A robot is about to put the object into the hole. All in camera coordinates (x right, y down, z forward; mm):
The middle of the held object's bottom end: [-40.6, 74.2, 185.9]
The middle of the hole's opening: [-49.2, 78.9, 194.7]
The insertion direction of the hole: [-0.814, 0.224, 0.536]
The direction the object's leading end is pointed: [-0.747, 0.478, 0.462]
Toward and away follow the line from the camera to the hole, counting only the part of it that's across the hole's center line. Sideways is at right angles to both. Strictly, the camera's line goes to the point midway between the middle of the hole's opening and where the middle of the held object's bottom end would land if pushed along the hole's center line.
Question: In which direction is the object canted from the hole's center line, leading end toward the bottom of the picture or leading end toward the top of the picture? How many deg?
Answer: 15° down
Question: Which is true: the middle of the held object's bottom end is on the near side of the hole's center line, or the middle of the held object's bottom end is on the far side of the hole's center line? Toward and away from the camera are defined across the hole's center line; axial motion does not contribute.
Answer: near side
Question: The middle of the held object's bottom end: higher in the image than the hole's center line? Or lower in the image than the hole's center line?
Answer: higher
